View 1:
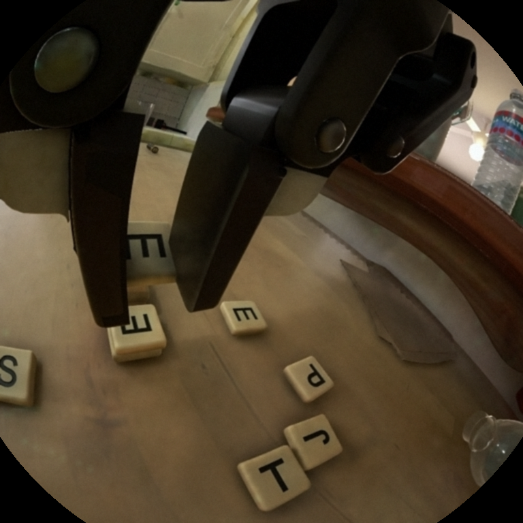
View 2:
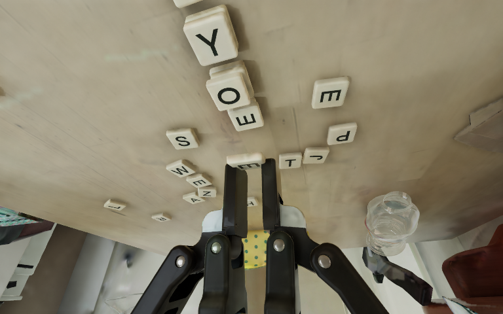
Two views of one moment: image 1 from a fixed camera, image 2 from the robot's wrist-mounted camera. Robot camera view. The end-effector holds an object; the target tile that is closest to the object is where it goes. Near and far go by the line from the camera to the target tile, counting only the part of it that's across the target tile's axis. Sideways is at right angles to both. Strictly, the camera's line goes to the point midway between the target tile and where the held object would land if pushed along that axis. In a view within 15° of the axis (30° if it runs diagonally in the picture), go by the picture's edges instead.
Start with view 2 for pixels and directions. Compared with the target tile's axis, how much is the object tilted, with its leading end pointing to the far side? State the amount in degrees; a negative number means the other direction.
-18

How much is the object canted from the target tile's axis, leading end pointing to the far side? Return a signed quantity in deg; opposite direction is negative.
-18

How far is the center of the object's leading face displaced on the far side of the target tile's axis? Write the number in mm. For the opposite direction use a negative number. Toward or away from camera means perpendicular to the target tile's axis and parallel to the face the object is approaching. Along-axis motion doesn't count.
-0.3

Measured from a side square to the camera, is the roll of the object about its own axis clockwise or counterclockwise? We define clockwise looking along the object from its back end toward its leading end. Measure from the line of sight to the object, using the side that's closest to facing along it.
counterclockwise
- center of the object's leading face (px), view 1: [141, 255]
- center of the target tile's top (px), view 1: [136, 323]
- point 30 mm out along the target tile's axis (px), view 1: [141, 254]
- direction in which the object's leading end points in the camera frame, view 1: [-0.50, 0.57, 0.65]
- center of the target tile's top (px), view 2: [246, 119]
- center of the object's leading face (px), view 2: [248, 158]
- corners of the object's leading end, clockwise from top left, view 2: [225, 155], [261, 151], [268, 160], [237, 164]
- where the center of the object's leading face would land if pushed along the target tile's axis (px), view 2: [246, 119]
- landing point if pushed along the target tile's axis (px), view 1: [136, 323]

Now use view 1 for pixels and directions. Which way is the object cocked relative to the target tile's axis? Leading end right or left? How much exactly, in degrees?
left, 1 degree
